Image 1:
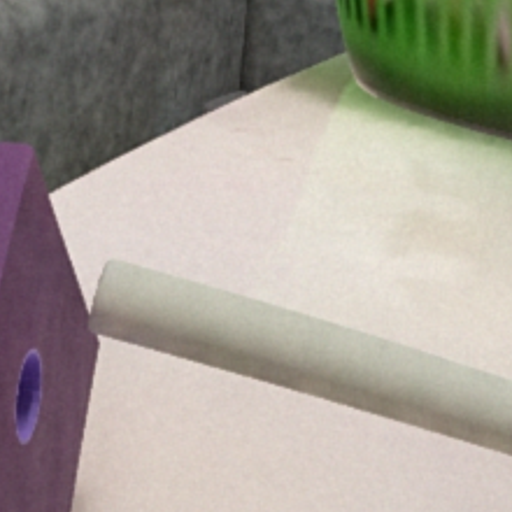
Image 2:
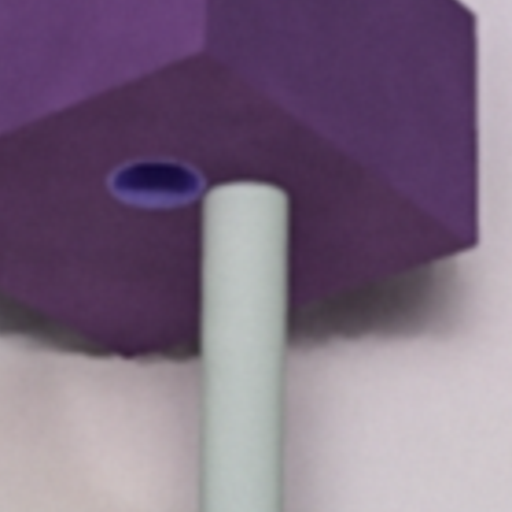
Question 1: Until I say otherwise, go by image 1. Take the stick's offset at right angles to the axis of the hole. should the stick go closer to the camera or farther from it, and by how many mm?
closer to the camera, 3.7 mm

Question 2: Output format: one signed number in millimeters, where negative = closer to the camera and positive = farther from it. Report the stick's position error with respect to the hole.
3.7

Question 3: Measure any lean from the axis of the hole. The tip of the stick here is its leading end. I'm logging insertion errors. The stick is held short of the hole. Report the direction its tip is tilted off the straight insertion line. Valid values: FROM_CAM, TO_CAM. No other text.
TO_CAM

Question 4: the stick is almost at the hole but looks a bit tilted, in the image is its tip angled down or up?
its tip is angled up.

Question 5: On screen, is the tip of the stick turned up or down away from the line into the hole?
up

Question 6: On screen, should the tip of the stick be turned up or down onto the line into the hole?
down

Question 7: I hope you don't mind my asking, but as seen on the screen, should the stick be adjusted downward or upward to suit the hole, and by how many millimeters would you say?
Downward, 10.9 mm
